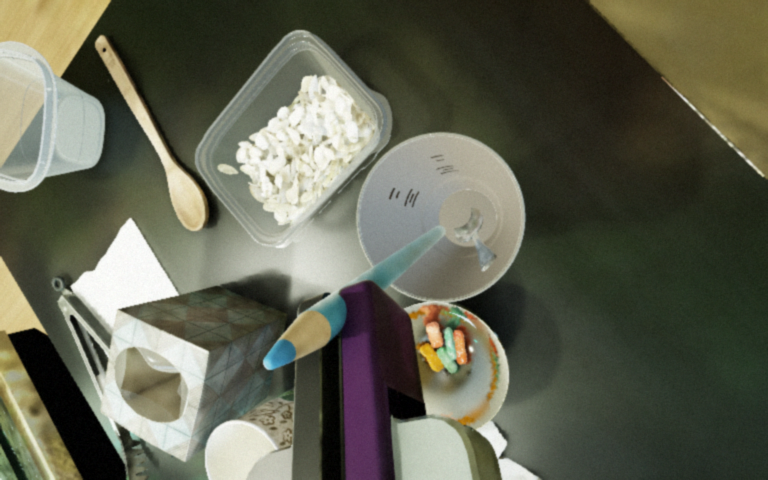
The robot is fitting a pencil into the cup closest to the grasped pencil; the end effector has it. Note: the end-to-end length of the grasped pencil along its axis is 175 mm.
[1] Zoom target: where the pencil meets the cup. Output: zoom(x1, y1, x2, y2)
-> zoom(260, 100, 570, 410)
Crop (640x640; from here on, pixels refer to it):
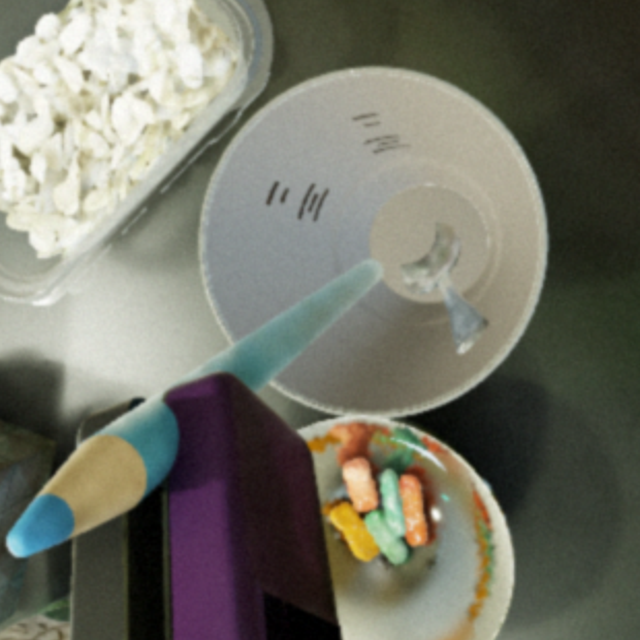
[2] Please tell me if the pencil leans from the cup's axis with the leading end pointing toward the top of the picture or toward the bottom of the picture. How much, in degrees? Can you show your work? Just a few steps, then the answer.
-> Leading end at [371, 271]
50 mm back along its center line: [339, 295]
If it were straight, that would be at [330, 280]
The difference has a component of 14.9 px toward the bottom of the picture
At about 4.62 px/mm, that's 14.9 / 4.62 = 3.2 mm
Its back end leans asin(3.2 / 50) = 4° that way, so its leading end points toward the top of the picture
=> 4° up
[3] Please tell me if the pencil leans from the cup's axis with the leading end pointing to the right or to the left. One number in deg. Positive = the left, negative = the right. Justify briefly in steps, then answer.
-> Leading end at [371, 271]
50 mm back along its center line: [339, 295]
If it were straight, that would be at [330, 280]
The difference has a component of 8.8 px to the right
At about 4.54 px/mm, that's 8.8 / 4.54 = 1.9 mm
Its back end leans asin(1.9 / 50) = 2° that way, so its leading end points to the left
=> +2
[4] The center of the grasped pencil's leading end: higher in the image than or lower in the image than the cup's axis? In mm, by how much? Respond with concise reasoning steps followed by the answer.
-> Leading end at [371, 271], cup at [361, 245]
Gap along the axis ≈ 3.4 mm
Pushed straight in, it lands at [373, 270]
Its miss has a component of 25.1 px toward the bottom of the picture
Scale that way ≈ 3.58 px/mm
Offset = 25.1 / 3.58 = 7.0 mm
=> 7.0 mm lower
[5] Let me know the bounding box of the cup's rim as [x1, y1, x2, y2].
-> [204, 74, 539, 411]
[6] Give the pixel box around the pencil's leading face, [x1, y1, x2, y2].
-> [358, 258, 383, 283]
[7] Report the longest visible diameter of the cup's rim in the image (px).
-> 338
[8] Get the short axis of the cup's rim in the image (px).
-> 333
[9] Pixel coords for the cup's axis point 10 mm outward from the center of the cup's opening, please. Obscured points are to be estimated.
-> [354, 245]
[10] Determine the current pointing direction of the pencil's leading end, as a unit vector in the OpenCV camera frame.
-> [0.27, -0.13, 0.95]
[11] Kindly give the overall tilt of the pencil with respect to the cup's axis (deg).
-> 4
